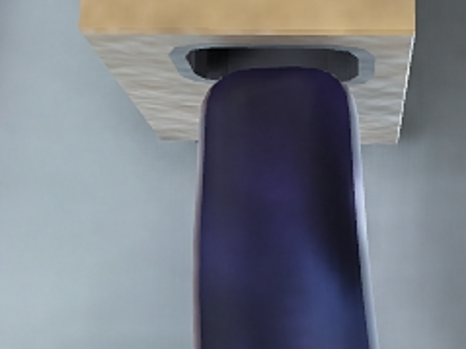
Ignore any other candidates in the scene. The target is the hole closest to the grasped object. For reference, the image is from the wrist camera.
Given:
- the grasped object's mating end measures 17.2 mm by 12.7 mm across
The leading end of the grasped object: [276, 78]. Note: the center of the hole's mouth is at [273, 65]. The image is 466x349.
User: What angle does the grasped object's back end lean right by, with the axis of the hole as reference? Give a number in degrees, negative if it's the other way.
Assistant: 3
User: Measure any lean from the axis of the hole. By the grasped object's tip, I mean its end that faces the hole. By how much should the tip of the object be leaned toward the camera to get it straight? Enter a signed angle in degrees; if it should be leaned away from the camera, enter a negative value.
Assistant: 7°
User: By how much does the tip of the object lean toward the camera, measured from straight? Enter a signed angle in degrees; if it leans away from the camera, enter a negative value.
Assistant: -7°
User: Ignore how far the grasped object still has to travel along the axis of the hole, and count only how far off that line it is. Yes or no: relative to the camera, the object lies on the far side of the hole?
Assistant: No
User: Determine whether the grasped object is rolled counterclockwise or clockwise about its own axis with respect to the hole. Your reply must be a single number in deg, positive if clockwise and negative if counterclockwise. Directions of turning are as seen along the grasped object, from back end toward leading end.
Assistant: 1
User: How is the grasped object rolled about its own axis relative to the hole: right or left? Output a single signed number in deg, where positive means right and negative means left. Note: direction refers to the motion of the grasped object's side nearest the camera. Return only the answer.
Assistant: 1
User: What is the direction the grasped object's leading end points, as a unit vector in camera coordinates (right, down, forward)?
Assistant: [0.00, -0.86, 0.52]
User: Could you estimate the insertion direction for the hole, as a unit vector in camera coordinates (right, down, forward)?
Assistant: [0.05, -0.92, 0.40]
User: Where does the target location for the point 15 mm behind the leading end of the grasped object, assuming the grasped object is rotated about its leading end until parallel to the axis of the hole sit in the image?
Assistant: [274, 220]
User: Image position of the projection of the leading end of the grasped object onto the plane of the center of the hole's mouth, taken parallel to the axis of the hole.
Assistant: [277, 57]
